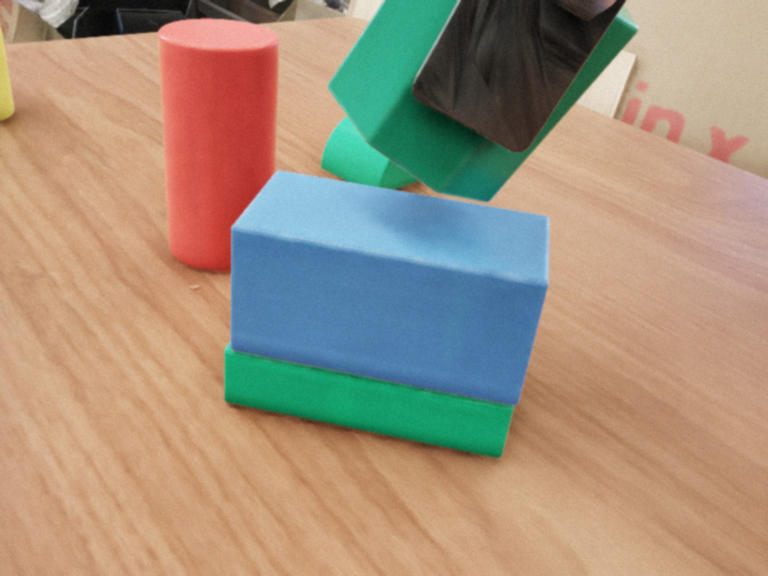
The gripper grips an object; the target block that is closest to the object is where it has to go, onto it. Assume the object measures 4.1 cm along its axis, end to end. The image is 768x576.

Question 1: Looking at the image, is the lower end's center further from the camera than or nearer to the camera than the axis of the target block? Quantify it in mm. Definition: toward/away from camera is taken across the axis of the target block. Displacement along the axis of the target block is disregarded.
7 mm further
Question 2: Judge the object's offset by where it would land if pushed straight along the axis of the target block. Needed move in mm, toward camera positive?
7 mm
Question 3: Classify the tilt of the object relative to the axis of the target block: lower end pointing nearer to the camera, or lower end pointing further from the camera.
further
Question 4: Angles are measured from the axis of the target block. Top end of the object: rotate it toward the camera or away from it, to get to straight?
Away
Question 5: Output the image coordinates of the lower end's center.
(413, 133)
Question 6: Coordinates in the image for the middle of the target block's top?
(399, 219)
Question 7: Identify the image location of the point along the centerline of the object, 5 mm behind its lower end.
(428, 113)
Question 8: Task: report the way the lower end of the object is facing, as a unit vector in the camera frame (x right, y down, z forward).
[-0.56, 0.67, 0.49]
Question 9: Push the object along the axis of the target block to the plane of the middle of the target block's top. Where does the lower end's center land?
(404, 205)
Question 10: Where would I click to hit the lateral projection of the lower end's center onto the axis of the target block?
(407, 145)
